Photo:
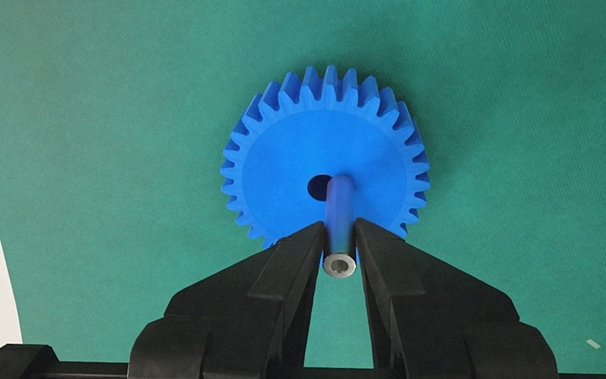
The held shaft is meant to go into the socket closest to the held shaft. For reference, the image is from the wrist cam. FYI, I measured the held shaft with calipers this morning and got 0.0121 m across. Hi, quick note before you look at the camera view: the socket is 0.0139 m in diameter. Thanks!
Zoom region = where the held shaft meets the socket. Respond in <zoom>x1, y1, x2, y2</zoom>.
<zoom>270, 110, 400, 240</zoom>
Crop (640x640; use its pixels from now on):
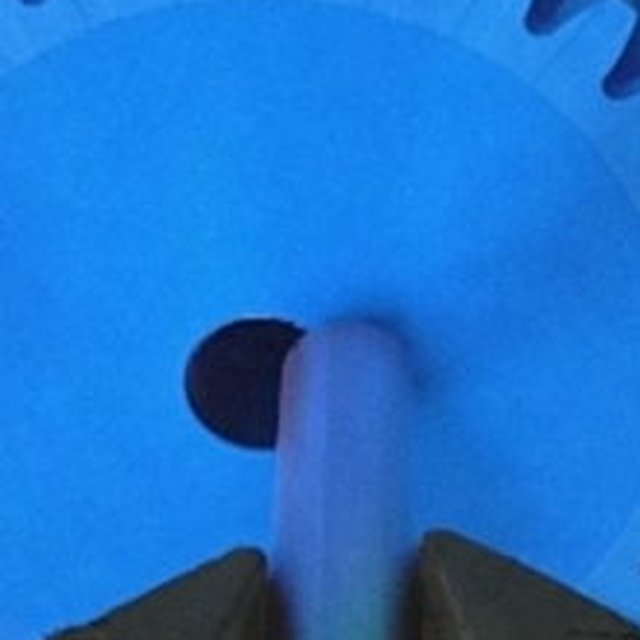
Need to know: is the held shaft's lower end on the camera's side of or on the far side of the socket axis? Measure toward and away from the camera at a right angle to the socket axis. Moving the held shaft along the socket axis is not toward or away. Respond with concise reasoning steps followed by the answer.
Leading end at x=347, y=375, socket at x=261, y=384
Gap along the axis ≈ 1.7 mm
Pushed straight in, it lands at x=347, y=366
Its miss has a component of 23.5 px towards the camera
Scale that way ≈ 9.18 px/mm
Offset = 23.5 / 9.18 = 2.6 mm
Final answer: Camera's side
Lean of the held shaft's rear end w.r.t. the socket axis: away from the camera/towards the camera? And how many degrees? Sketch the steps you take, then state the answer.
Leading end at x=347, y=375
30 mm back along its center line: x=344, y=571
If it were straight, that would be at x=343, y=564
The difference has a component of 7.1 px away from the camera
At about 10.13 px/mm, that's 7.1 / 10.13 = 0.7 mm
Its rear end leans asin(0.7 / 30) = 1° that way, so its leading end points towards the camera
Final answer: Away, 1 degree
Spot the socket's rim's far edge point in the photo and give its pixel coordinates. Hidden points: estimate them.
x=258, y=447
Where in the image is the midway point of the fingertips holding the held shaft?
x=344, y=601
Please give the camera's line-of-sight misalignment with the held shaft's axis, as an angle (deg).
32 degrees
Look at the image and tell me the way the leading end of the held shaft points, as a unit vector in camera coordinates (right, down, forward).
[0.08, -0.53, 0.84]
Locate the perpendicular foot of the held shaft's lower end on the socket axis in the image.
x=260, y=394
